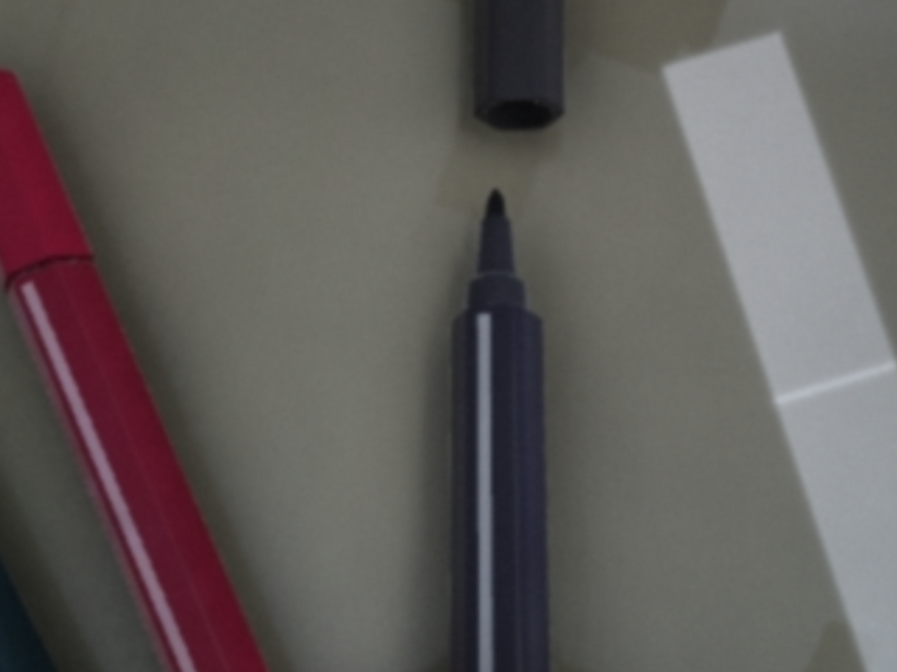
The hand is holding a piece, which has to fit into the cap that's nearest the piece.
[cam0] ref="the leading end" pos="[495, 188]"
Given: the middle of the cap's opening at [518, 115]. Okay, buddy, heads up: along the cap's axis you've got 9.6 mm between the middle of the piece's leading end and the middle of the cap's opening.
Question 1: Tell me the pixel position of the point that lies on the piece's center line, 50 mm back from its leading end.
[499, 592]

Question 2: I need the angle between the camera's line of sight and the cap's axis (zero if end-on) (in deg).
66°

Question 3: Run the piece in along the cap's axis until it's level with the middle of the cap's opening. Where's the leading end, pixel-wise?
[495, 114]

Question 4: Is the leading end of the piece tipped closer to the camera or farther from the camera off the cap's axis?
farther

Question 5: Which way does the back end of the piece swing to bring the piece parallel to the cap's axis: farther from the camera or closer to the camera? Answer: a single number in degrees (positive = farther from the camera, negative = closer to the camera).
10
